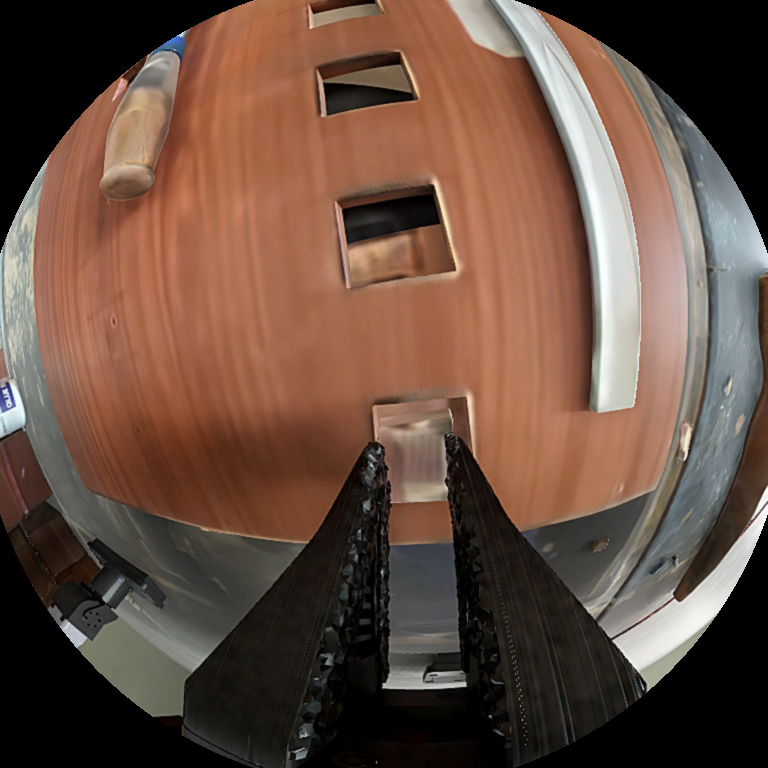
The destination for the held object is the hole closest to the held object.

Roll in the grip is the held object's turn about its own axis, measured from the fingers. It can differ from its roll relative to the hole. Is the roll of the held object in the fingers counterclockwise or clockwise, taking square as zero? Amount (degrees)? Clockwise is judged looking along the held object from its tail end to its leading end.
Clockwise, 1°
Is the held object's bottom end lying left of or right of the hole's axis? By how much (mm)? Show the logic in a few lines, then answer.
Leading end at [416, 454], hole at [422, 440]
Gap along the axis ≈ 11.5 mm
Pushed straight in, it lands at [416, 438]
Its miss has a component of 5.9 px left
Scale that way ≈ 2.78 px/mm
Offset = 5.9 / 2.78 = 2.1 mm
Answer: Left, 2.1 mm
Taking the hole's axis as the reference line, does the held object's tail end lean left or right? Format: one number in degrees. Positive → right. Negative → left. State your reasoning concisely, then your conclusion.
Leading end at [416, 454]
10 mm back along its center line: [416, 476]
If it were straight, that would be at [416, 472]
The difference has a component of 0.3 px left
At about 3.43 px/mm, that's 0.3 / 3.43 = 0.1 mm
Its tail end leans asin(0.1 / 10) = 1° that way, so its leading end points right
Answer: -1
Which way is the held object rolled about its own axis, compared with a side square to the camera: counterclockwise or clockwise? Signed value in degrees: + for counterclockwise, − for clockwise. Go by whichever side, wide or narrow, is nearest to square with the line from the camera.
4
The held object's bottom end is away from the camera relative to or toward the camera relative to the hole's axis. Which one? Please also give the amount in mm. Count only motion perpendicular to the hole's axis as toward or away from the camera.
Toward, 1.0 mm
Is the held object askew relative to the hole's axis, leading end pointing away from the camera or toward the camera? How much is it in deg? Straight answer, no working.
Toward, 8°
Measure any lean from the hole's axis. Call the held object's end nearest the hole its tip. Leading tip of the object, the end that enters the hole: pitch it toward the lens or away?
Away
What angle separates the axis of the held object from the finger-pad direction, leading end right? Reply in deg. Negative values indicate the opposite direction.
0
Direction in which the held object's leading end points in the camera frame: [0.09, -0.42, 0.90]
